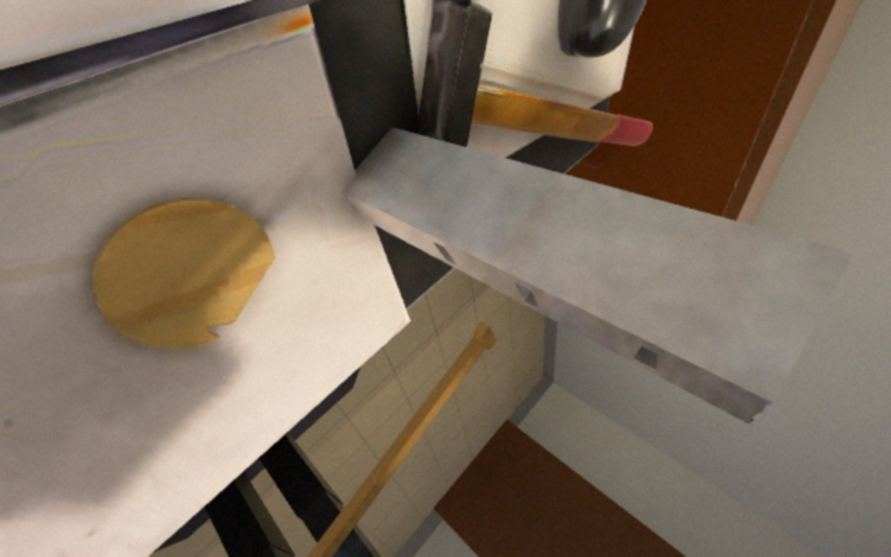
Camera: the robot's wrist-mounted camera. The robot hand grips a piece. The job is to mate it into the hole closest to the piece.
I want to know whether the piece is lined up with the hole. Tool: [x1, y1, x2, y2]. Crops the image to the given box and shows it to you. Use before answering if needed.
[370, 240, 610, 480]
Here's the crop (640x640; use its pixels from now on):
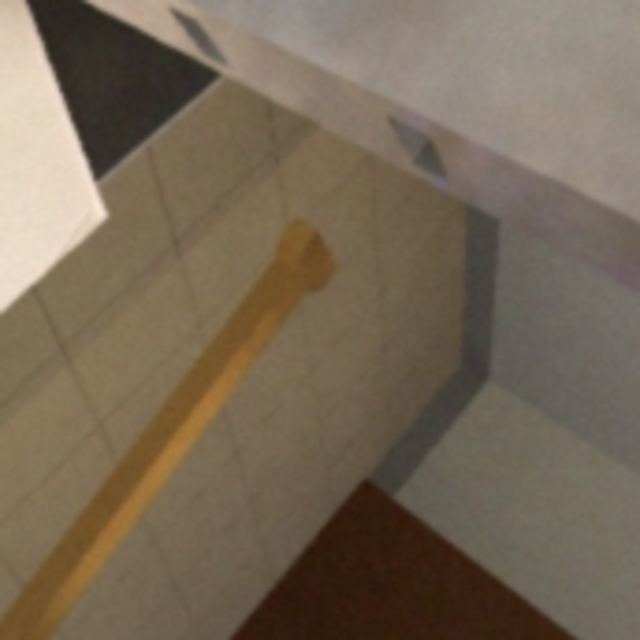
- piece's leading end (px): (318, 242)
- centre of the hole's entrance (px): (420, 150)
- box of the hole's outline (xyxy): [384, 112, 453, 185]
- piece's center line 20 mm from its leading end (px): (207, 390)
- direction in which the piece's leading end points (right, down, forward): [0.61, -0.75, 0.24]
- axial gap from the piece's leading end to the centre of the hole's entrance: 15 mm
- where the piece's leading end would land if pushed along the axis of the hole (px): (397, 132)
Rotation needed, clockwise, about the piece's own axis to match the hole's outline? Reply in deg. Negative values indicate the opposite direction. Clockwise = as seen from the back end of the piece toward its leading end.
-1
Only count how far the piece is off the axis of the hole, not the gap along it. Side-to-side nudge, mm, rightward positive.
3 mm
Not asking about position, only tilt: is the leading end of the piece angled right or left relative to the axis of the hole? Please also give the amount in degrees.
right, 1 degree
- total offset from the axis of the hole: 3 mm
